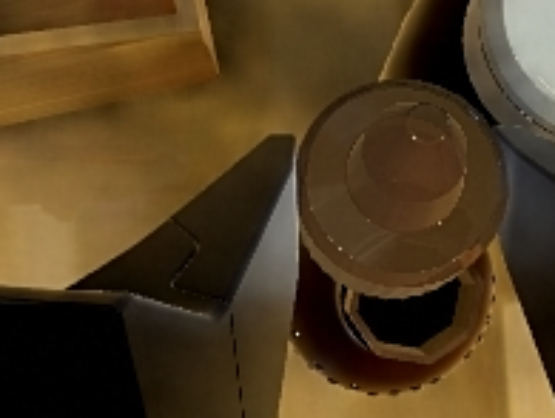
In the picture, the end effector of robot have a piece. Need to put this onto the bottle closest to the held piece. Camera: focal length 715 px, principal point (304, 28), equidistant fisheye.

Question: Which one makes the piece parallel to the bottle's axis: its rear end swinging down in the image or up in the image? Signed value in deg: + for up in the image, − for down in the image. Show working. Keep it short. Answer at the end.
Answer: Leading end at (392, 203)
30 mm back along its center line: (417, 147)
If it were straight, that would be at (426, 184)
The difference has a component of 38.0 px up in the image
At about 8.42 px/mm, that's 38.0 / 8.42 = 4.5 mm
Its rear end leans asin(4.5 / 30) = 9° that way, so its leading end points down in the image
Final answer: -9

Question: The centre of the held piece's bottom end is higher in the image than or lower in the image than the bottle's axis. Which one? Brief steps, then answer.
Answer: Leading end at (392, 203), bottle at (417, 298)
Gap along the axis ≈ 16.7 mm
Pushed straight on, it lands at (379, 210)
Its miss has a component of 88.8 px up in the image
Scale that way ≈ 5.49 px/mm
Offset = 88.8 / 5.49 = 16.2 mm
Final answer: higher

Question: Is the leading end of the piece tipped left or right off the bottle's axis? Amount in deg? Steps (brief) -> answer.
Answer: Leading end at (392, 203)
30 mm back along its center line: (417, 147)
If it were straight, that would be at (426, 184)
The difference has a component of 7.8 px left
At about 8.38 px/mm, that's 7.8 / 8.38 = 0.9 mm
Its rear end leans asin(0.9 / 30) = 2° that way, so its leading end points right
Final answer: 2° right

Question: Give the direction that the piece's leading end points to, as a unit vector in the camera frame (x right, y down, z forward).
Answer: [0.02, 0.45, 0.89]

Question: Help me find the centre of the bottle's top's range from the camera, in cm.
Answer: 13.1 cm

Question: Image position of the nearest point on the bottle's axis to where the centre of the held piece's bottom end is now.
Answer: (435, 304)
